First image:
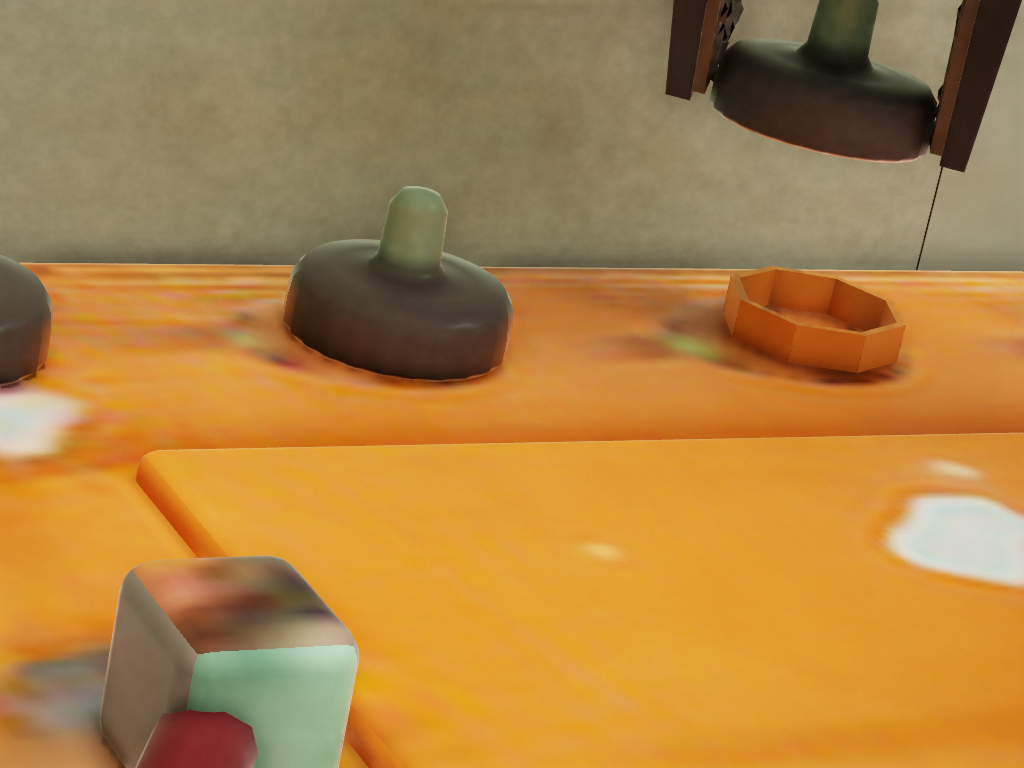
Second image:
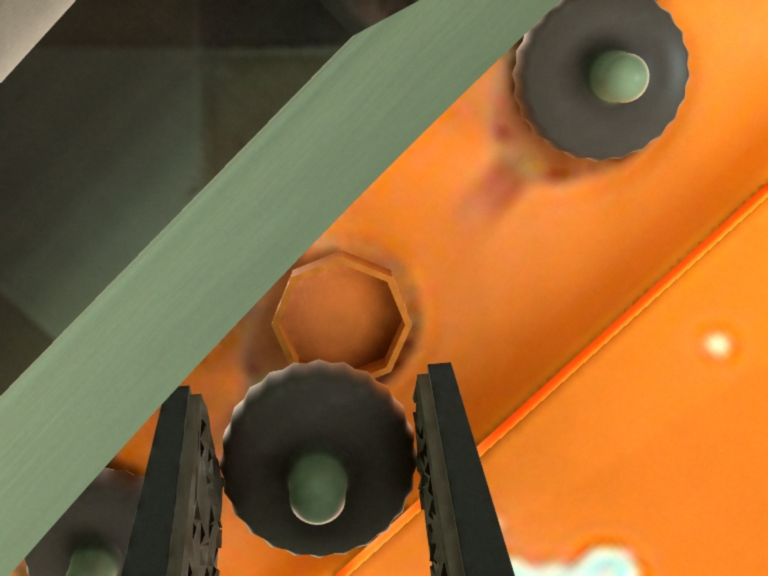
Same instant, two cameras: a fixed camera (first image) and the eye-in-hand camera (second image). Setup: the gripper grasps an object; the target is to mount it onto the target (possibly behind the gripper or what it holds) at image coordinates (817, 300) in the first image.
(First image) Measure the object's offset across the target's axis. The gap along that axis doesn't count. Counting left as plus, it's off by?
7 mm
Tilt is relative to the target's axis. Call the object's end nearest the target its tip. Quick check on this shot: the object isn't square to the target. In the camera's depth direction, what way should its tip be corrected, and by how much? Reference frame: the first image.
Away from the camera, 4°
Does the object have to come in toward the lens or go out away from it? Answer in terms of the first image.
out
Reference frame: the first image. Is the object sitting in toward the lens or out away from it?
in
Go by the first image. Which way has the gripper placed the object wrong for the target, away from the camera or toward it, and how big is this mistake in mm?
Toward the camera, 14 mm.
